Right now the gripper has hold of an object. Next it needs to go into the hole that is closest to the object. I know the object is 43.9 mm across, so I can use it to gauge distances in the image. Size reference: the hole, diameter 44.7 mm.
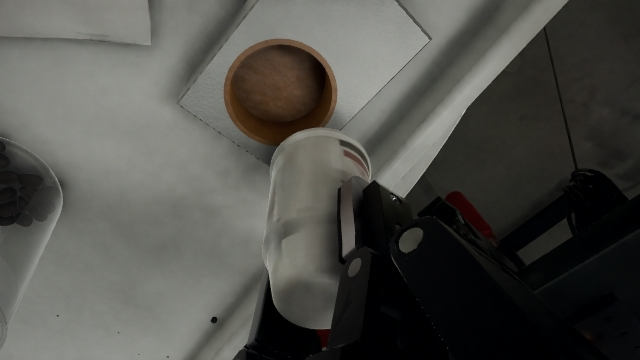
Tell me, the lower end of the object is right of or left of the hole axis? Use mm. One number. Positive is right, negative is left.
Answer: 11.0
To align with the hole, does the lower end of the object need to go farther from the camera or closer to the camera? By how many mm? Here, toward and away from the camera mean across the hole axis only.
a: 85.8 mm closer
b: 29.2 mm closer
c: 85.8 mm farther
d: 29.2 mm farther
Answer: b
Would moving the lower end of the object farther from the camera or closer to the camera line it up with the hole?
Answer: Closer
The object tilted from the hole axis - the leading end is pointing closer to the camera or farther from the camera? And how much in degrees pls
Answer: 0.9° closer
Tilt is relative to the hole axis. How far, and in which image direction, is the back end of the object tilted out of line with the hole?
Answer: 7.4° to the left
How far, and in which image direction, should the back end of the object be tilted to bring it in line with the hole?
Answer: 7.4° to the right
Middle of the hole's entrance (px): (281, 96)
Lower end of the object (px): (320, 170)
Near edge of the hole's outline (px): (271, 45)
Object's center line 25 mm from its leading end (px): (320, 207)
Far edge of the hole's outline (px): (290, 141)
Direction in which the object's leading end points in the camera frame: [0.00, -0.58, 0.81]
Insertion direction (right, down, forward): [-0.12, -0.55, 0.83]
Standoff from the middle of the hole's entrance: 19.1 mm
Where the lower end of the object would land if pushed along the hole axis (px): (315, 149)
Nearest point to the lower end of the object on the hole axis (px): (283, 114)
